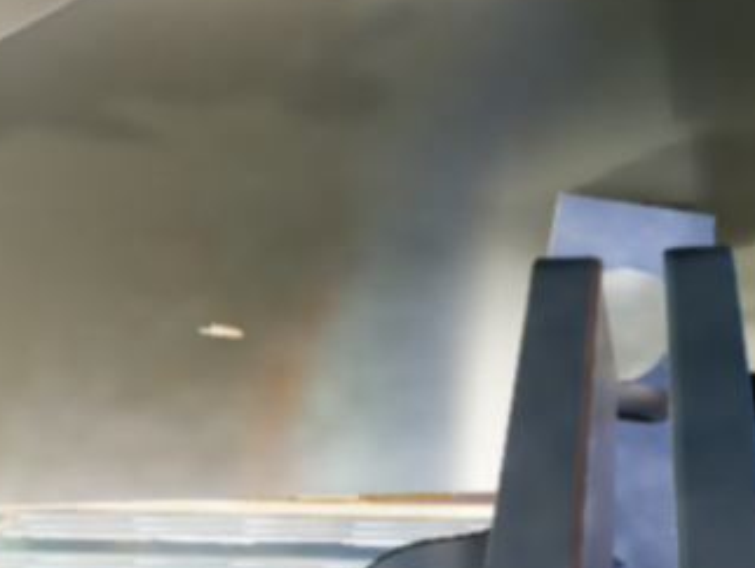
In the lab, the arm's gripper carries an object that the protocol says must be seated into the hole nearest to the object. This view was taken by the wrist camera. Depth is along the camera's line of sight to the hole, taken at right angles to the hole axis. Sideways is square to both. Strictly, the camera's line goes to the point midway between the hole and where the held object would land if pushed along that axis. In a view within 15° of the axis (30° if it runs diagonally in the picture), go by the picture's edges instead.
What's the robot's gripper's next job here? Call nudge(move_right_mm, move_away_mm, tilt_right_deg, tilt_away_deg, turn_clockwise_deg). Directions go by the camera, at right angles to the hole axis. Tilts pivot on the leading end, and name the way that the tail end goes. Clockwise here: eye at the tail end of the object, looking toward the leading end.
nudge(1.5, 0.3, 7, -9, 0)
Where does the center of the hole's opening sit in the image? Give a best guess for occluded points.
[621, 400]
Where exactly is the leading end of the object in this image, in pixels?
[616, 378]
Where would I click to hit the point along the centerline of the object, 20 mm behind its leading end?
[627, 275]
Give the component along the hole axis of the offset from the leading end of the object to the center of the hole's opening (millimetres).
7.7 mm
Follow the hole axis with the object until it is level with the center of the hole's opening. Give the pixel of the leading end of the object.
[609, 398]
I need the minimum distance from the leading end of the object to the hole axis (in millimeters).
1.6 mm
